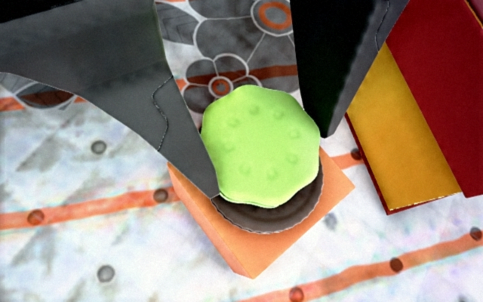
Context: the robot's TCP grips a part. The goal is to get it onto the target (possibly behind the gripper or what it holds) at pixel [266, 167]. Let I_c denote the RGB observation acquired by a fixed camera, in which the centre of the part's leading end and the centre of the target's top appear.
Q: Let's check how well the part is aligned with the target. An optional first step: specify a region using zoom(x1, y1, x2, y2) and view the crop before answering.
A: zoom(150, 30, 410, 290)
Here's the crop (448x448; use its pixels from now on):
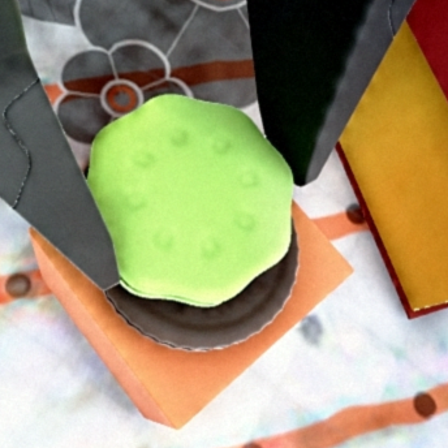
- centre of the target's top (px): (200, 237)
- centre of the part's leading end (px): (183, 203)
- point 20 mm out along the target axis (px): (224, 207)
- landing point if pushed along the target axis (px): (182, 207)

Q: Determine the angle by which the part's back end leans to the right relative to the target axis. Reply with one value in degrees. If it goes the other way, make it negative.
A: 1

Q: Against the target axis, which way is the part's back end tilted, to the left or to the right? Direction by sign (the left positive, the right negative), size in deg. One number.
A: -1
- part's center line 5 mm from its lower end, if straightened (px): (188, 195)

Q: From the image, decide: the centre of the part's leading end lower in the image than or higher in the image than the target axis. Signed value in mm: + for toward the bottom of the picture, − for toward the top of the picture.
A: -7

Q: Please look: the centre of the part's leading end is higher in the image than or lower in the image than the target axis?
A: higher
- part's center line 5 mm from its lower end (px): (188, 196)
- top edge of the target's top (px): (197, 143)
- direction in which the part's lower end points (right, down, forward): [-0.16, 0.32, 0.94]
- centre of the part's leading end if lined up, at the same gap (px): (202, 234)
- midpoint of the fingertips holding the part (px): (208, 214)
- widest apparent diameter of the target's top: 209 px
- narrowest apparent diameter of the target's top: 194 px

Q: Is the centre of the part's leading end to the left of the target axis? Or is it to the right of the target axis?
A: left

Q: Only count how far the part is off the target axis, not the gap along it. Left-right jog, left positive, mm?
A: -4 mm
